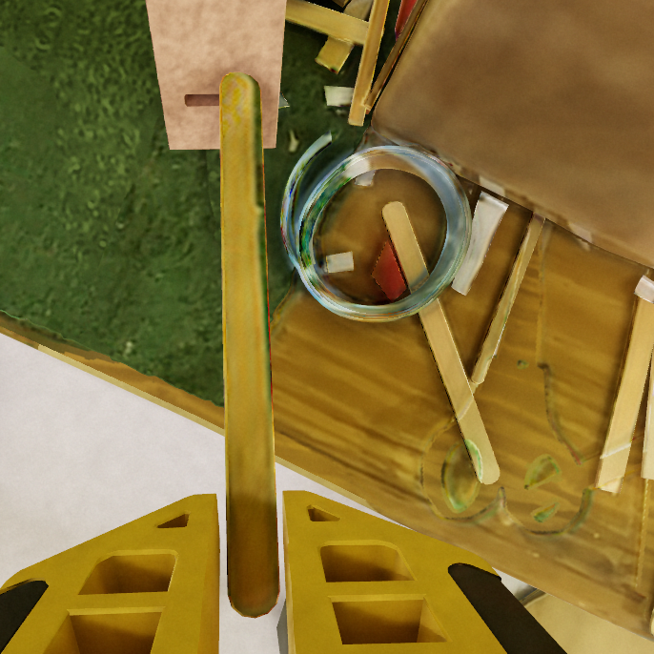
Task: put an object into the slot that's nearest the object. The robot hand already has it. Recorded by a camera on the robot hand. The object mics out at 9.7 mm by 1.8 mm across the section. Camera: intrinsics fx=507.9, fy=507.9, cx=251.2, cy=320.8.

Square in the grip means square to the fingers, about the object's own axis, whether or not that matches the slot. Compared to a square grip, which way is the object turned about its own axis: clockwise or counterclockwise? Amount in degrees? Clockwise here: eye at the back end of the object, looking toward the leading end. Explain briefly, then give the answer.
Across its leading end, its midline runs from [224, 71] to [254, 75]
Square in the fingers, that would run from [224, 73] to [255, 73]
So it's rolled about 14° clockwise
Answer: 14 deg clockwise
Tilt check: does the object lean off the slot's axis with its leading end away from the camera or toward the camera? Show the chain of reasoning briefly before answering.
If it were straight, the object would be seen about 35° from end-on
It's seen about 51° from end-on
Its back end leans 51 - 35 = 16° away from the camera, so its leading end points toward the camera
Answer: toward
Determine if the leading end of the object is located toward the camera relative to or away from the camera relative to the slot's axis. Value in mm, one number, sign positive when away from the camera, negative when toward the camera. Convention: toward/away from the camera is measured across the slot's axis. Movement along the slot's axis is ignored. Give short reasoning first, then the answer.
Leading end at [239, 73], slot at [207, 100]
Gap along the axis ≈ 2.8 mm
Pushed straight in, it lands at [239, 65]
Its miss has a component of 34.4 px toward the camera
Scale that way ≈ 3.69 px/mm
Offset = 34.4 / 3.69 = 9.3 mm
Answer: -9.3
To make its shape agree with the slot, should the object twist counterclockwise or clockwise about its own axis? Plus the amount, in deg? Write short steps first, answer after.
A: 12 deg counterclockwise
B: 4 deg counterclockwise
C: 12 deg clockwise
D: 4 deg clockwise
Across its leading end, its midline runs from [224, 71] to [254, 75]
Matched to the slot, that would run from [224, 73] to [255, 73]
So it's rolled about 12° clockwise
Answer: A
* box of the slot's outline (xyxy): [184, 93, 230, 106]
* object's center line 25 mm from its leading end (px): [242, 171]
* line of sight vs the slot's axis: 38 deg
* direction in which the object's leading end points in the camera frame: [-0.03, -0.97, 0.23]
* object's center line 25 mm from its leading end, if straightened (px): [243, 150]
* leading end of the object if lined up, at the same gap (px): [207, 107]
